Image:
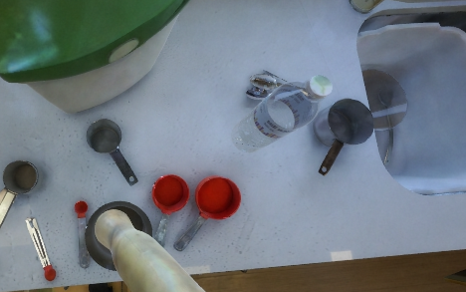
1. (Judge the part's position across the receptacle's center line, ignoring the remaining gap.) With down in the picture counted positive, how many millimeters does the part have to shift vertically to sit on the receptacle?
9.6 mm

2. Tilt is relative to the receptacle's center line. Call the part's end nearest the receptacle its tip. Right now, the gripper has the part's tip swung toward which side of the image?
Left

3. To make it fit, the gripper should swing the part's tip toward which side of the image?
Right

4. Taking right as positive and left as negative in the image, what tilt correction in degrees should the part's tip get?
14°

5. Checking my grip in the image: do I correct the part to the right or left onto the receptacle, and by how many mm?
Right, 7.1 mm

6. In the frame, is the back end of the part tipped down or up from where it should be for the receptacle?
down
